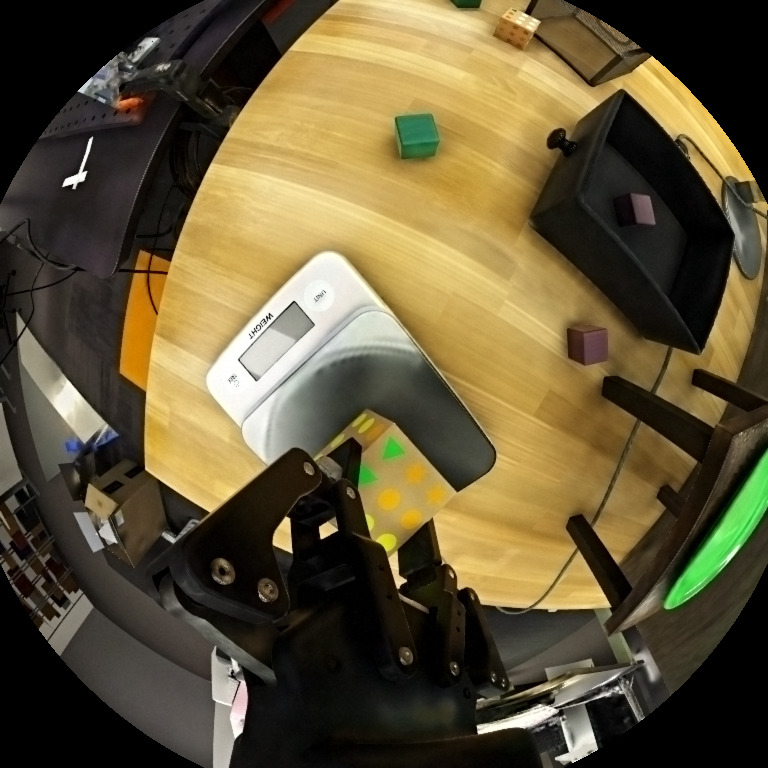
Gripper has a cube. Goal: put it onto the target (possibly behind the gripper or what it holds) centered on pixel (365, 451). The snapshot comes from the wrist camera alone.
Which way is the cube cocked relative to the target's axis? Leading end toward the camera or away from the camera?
Away
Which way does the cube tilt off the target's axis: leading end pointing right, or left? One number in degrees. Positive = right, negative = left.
-16
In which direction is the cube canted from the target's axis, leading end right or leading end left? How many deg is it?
Left, 16 deg
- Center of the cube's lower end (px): (363, 465)
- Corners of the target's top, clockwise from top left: (232, 431), (378, 297), (505, 462), (359, 547)
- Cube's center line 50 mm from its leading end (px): (385, 495)
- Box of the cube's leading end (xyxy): [304, 408, 417, 517]
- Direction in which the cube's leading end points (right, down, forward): [-0.29, -0.04, 0.96]
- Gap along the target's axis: 17.0 mm
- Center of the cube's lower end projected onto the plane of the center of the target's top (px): (366, 452)
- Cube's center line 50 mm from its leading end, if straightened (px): (354, 516)
